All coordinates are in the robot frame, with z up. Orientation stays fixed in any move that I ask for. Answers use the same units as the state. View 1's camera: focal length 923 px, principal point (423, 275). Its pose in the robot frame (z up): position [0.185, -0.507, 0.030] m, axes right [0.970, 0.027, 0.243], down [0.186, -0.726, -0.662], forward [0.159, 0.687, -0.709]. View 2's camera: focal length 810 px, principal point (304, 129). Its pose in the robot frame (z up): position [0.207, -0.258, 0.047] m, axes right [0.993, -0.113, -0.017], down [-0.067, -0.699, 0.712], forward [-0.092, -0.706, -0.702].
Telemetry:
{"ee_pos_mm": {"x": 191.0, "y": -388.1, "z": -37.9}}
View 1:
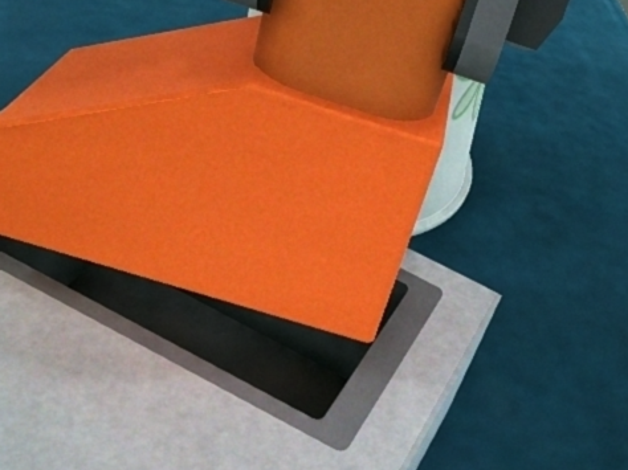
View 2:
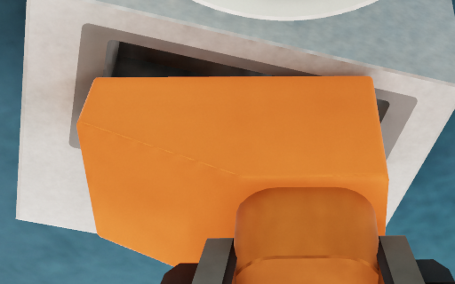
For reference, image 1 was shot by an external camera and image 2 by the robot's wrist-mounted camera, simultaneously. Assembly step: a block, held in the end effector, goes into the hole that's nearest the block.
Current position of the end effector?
{"x": 191.0, "y": -388.1, "z": -37.9}
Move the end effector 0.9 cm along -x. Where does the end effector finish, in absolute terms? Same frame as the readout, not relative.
{"x": 182.0, "y": -388.1, "z": -37.9}
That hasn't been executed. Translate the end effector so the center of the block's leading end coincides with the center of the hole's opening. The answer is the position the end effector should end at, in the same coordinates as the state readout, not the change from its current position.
{"x": 190.6, "y": -389.6, "z": -43.1}
